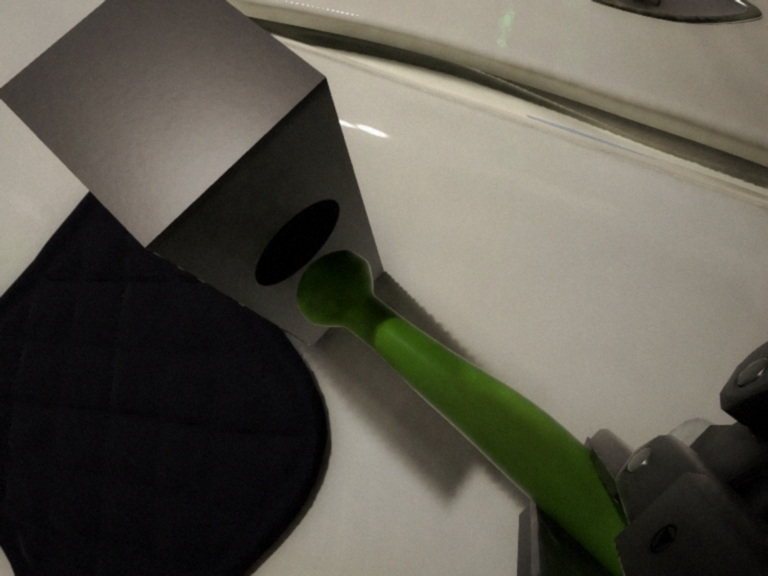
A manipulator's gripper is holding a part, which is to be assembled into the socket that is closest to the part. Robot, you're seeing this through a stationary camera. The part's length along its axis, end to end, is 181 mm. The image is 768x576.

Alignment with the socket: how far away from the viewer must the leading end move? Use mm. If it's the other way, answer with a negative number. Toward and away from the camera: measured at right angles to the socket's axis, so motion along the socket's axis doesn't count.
-9.4
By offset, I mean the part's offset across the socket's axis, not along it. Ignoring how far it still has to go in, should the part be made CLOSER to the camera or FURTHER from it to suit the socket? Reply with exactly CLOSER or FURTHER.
CLOSER
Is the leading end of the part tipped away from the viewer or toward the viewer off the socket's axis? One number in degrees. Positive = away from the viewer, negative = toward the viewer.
-3
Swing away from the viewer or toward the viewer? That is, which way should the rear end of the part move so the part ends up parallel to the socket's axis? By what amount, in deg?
3 degrees toward
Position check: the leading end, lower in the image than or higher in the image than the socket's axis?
lower
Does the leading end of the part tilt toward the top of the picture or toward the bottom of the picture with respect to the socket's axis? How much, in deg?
0 degrees
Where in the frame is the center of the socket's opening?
(299,243)
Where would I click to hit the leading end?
(310,266)
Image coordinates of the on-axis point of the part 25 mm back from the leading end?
(382,332)
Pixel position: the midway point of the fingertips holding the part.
(597,506)
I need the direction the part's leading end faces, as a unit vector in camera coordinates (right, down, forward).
[-0.73, -0.65, 0.19]
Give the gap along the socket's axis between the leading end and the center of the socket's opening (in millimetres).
2.0
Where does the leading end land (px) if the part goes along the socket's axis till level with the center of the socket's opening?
(305,261)
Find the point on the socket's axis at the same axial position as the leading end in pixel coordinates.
(305,248)
